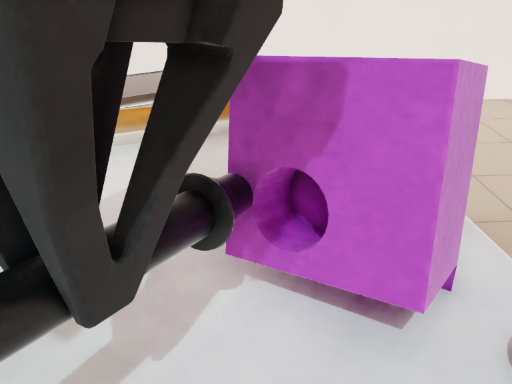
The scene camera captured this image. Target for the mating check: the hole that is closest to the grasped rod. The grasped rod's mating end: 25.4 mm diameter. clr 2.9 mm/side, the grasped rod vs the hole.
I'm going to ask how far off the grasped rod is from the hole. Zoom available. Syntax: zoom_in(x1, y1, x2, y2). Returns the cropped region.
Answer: zoom_in(100, 30, 370, 300)
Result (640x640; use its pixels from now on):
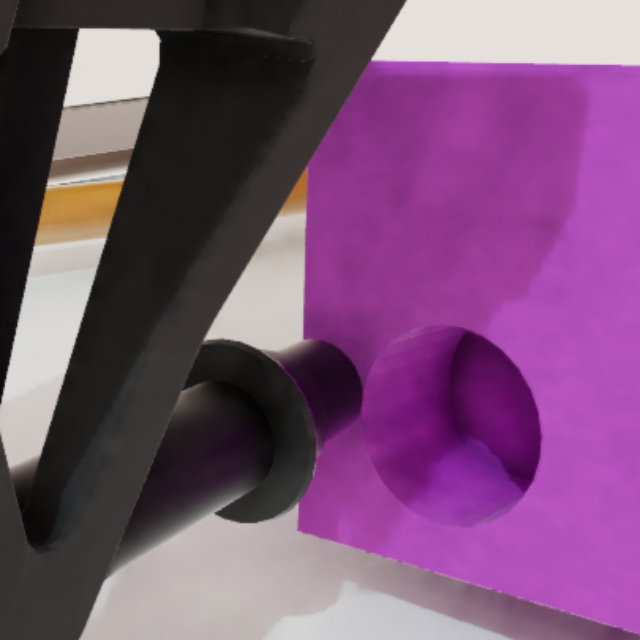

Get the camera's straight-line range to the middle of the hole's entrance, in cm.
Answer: 16.9 cm

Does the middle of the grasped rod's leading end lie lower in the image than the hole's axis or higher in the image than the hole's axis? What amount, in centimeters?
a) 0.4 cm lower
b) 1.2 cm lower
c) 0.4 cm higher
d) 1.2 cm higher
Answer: d

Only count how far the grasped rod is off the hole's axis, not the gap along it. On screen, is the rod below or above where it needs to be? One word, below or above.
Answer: above

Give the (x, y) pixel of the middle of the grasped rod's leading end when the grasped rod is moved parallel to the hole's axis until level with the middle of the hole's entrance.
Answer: [364, 373]

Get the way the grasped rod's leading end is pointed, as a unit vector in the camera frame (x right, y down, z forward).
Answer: [0.47, -0.26, 0.84]

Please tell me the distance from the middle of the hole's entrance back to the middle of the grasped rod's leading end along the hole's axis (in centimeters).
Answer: 1.2 cm

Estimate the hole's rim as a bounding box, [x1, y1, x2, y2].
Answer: [361, 324, 541, 526]

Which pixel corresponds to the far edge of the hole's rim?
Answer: [368, 453]

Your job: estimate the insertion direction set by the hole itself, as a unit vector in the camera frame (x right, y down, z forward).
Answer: [0.56, -0.18, 0.81]

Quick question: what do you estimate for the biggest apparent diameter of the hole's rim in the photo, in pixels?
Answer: 206 px

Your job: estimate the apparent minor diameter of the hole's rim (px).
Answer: 173 px

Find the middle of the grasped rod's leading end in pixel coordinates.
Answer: [320, 387]

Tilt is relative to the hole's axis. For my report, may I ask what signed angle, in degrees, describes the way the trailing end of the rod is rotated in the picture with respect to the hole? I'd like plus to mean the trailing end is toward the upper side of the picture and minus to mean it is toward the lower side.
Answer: -6°

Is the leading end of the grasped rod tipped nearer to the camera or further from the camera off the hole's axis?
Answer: Further

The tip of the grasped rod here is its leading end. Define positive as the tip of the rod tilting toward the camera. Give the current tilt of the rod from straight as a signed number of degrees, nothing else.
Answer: -3

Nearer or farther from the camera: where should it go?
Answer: nearer

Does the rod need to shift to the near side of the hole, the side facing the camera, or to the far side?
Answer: near

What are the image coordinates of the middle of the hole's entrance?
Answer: [446, 427]

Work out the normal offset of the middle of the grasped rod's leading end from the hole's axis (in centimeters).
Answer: 1.6 cm
